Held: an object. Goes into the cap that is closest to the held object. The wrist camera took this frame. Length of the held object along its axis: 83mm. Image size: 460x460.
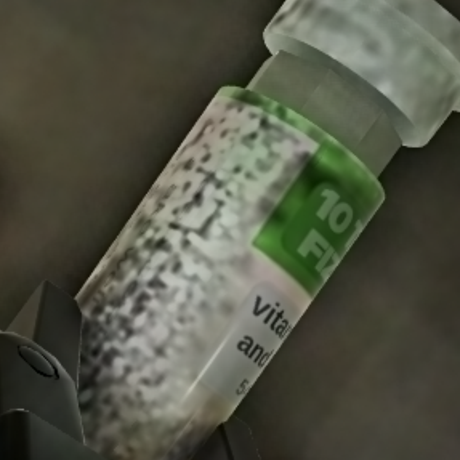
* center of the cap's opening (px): x=342, y=90
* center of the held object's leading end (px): x=332, y=100
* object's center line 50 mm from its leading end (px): x=134, y=375
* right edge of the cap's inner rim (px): x=420, y=145
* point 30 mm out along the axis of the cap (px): x=217, y=257
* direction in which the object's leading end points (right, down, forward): [0.58, -0.81, -0.04]
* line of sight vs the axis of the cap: 78°
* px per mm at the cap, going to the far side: 1.5
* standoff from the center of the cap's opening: 1.5 mm
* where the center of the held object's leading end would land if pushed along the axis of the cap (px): x=339, y=91
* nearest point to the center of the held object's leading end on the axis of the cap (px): x=335, y=98
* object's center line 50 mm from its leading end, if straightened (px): x=131, y=370

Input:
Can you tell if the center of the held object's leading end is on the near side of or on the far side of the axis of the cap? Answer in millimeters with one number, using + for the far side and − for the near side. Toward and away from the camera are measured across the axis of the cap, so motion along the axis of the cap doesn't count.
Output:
+2.3

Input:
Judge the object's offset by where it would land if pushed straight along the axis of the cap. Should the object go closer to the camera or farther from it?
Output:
Closer

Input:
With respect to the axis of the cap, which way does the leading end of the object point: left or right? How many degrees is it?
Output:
left, 1°

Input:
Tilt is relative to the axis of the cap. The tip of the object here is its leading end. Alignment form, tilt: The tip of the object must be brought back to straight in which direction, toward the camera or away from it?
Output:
The tip must be brought back 5° toward the camera.

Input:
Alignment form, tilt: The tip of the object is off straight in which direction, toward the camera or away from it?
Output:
The tip is off straight by 5° away from the camera.
